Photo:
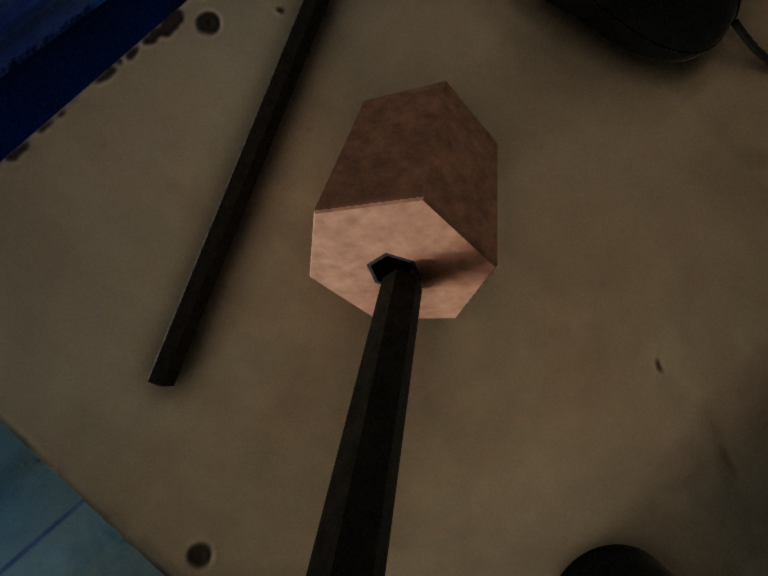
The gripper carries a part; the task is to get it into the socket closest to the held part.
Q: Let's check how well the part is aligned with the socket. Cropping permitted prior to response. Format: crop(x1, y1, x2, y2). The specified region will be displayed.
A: crop(300, 230, 520, 450)
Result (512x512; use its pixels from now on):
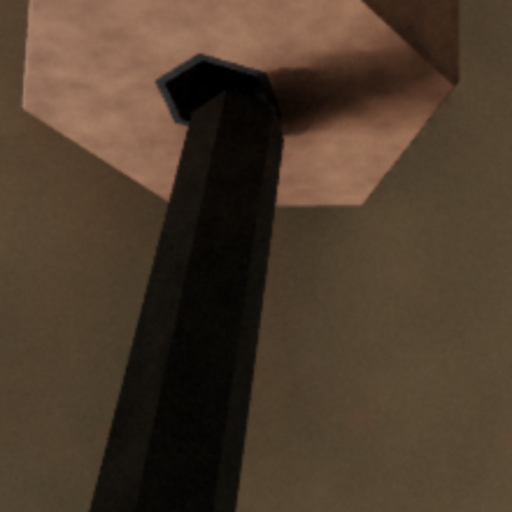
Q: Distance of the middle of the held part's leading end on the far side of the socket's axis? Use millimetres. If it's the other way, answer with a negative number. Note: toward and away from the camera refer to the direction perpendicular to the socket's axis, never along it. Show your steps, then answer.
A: Leading end at (238, 126), socket at (218, 99)
Gap along the axis ≈ 1.9 mm
Pushed straight in, it lands at (240, 112)
Its miss has a component of 7.9 px to the far side
Scale that way ≈ 5.81 px/mm
Offset = 7.9 / 5.81 = 1.4 mm
Answer: 1.4
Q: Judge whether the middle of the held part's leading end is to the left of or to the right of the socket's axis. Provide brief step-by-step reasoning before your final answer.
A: Leading end at (238, 126), socket at (218, 99)
Gap along the axis ≈ 1.9 mm
Pushed straight in, it lands at (240, 112)
Its miss has a component of 24.4 px right
Scale that way ≈ 9.41 px/mm
Offset = 24.4 / 9.41 = 2.6 mm
Answer: Right
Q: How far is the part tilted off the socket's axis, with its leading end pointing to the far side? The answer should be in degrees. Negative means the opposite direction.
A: 10
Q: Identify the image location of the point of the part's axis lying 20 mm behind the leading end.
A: (208, 277)
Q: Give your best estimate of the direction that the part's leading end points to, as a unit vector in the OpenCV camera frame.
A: [0.17, -0.68, 0.72]
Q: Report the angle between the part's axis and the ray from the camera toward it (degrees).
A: 43
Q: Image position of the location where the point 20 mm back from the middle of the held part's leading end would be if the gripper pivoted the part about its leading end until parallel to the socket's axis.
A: (203, 297)
